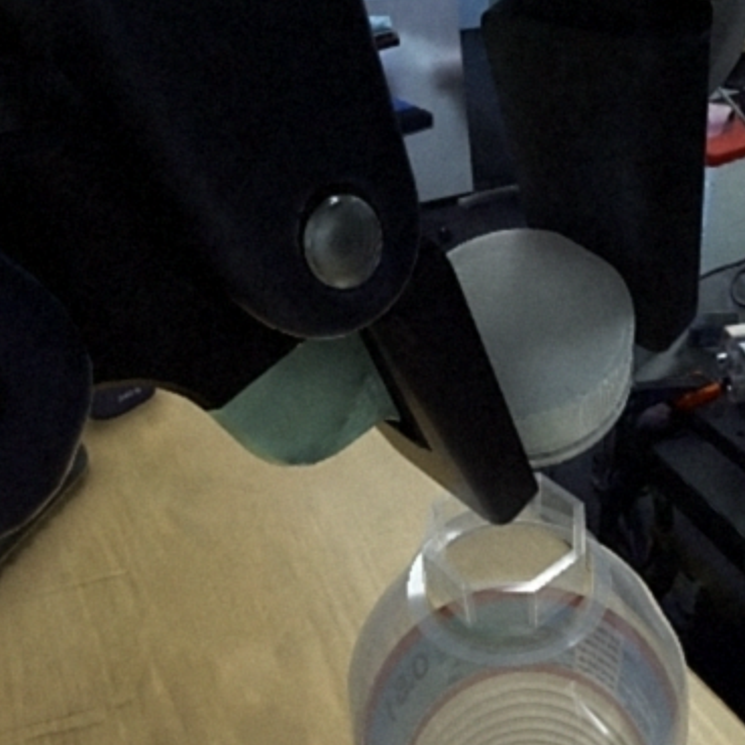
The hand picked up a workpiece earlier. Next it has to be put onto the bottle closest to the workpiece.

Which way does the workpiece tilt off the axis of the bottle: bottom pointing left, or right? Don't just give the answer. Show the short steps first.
Bottom at (524, 372)
10 mm back along its center line: (518, 326)
If it were straight, that would be at (521, 303)
The difference has a component of 4.9 px left
At about 8.12 px/mm, that's 4.9 / 8.12 = 0.6 mm
Its tail end leans asin(0.6 / 10) = 3° that way, so its bottom points right
Answer: right
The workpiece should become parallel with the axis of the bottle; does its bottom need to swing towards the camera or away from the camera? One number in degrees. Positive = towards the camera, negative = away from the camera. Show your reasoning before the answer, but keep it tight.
If it were straight, the workpiece would be seen about 57° from end-on
It's seen about 33° from end-on
Its tail end leans 57 - 33 = 24° towards the camera, so its bottom points away from the camera
Answer: +24
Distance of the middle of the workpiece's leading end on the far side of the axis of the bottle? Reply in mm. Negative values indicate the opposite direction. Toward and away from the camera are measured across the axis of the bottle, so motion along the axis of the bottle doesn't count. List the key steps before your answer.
Bottom at (524, 372), bottle at (504, 525)
Gap along the axis ≈ 15.6 mm
Pushed straight on, it lands at (527, 459)
Its miss has a component of 64.9 px away from the camera
Scale that way ≈ 4.72 px/mm
Offset = 64.9 / 4.72 = 13.8 mm
Answer: +13.8
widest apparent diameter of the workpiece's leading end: 212 px
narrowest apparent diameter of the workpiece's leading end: 181 px
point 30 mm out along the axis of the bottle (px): (488, 327)
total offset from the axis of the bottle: 14.3 mm
